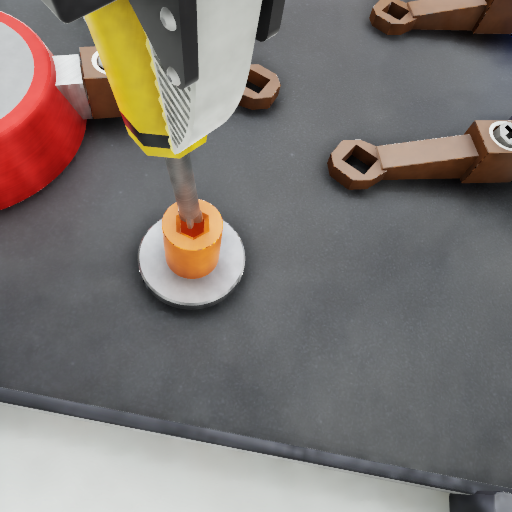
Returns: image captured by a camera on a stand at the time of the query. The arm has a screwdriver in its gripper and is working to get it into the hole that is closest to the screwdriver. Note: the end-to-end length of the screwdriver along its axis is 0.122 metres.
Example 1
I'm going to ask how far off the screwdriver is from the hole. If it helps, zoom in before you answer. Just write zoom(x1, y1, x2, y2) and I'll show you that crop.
zoom(140, 170, 240, 270)
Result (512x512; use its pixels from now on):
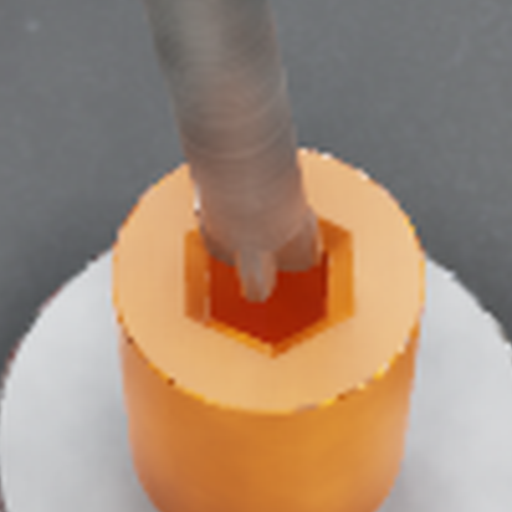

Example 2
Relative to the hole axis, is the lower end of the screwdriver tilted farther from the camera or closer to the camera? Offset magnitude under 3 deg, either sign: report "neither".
farther

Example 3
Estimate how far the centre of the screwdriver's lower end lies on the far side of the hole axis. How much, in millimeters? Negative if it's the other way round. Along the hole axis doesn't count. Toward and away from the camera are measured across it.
0.2

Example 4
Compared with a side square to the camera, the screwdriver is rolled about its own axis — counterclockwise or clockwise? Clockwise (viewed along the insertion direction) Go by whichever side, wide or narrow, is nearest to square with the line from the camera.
counterclockwise

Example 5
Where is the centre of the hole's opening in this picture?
(269, 273)

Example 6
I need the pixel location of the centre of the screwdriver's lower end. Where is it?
(266, 260)

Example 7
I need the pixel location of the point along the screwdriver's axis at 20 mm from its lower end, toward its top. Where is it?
(240, 147)

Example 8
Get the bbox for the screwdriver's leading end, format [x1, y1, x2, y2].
[206, 208, 325, 314]

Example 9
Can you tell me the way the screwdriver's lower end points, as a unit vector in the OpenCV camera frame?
[-0.04, 0.38, 0.92]

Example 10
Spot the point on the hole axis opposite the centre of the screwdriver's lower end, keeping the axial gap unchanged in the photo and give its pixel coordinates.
(269, 263)

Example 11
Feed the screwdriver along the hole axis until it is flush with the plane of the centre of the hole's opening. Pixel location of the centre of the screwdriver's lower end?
(266, 271)
